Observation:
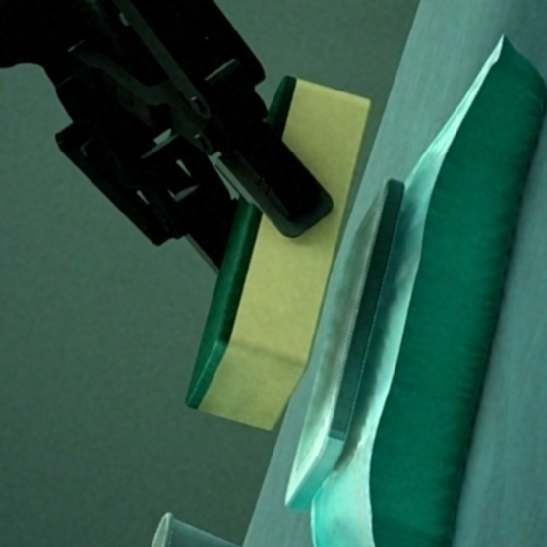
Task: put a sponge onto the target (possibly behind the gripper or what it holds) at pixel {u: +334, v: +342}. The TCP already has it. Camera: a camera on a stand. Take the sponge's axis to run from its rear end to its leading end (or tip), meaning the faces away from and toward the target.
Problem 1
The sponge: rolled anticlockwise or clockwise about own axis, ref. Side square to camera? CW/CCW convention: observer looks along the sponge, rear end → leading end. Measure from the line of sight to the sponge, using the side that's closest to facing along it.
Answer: anticlockwise
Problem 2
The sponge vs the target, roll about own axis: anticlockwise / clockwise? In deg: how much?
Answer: 2° anticlockwise
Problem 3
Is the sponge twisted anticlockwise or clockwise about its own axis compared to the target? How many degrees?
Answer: 2° anticlockwise
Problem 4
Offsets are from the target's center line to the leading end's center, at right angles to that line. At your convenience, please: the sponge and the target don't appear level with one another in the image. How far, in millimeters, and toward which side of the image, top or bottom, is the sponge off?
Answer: Toward the top, 23.8 mm
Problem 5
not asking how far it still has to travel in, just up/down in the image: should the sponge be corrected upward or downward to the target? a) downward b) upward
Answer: a
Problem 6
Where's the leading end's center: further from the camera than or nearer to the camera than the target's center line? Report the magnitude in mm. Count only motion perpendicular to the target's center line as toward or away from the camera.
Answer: Hard to tell from this view: probably between 6.0 mm nearer and 7.0 mm further. I'd look again from closer, or from another side.
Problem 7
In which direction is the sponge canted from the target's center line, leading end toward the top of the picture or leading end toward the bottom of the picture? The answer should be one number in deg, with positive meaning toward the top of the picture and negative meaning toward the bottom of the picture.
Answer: 0
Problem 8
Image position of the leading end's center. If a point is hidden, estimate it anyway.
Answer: [322, 266]
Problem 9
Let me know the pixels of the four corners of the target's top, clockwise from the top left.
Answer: [389, 168], [321, 451], [281, 512], [346, 243]
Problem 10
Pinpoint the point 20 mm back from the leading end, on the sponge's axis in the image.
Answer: [266, 249]
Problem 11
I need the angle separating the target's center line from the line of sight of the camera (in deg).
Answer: 84
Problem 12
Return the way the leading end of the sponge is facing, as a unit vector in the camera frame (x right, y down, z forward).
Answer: [0.95, 0.28, 0.11]
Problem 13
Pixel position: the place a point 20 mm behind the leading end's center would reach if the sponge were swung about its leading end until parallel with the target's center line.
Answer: [266, 249]
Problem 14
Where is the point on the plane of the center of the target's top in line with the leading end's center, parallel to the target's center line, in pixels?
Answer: [353, 275]
